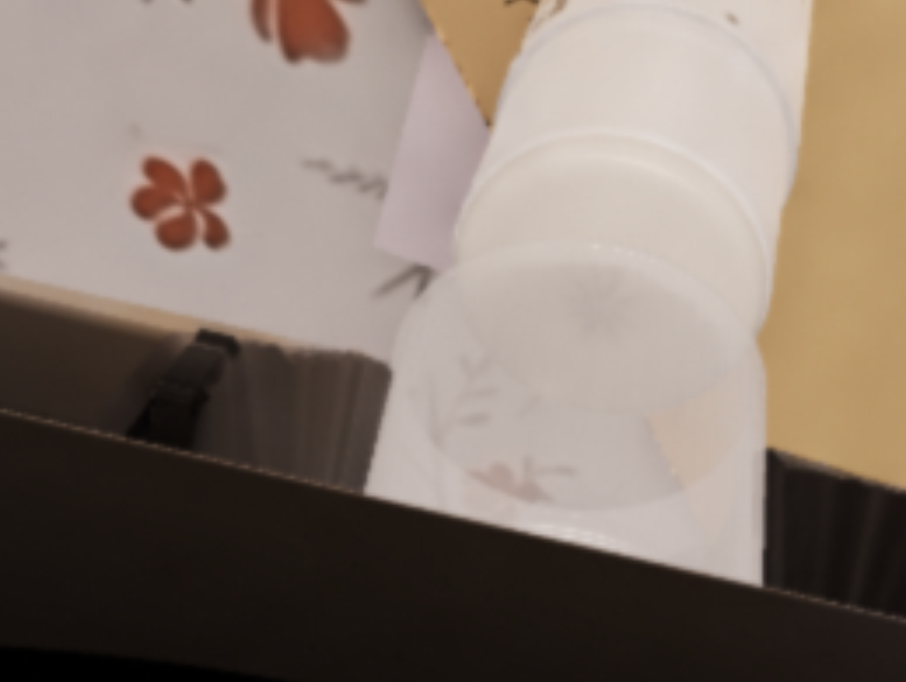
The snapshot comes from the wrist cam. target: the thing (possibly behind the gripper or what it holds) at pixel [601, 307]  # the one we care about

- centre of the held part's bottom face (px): (577, 388)
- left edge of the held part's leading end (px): (393, 351)
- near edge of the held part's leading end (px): (618, 240)
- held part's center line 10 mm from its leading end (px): (565, 490)
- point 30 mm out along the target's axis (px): (522, 604)
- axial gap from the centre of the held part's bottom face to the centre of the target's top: 4.7 mm
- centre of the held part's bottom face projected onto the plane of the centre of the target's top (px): (588, 350)

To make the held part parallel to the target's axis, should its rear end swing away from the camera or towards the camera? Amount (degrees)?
5° towards

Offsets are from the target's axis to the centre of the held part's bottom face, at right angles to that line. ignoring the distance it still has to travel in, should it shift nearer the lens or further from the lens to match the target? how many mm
nearer the lens, 3.8 mm

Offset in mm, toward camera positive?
-3.8 mm

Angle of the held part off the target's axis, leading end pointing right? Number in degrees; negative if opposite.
-5

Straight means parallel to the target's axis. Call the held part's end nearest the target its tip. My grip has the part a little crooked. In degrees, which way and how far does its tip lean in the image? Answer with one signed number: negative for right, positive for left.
5°
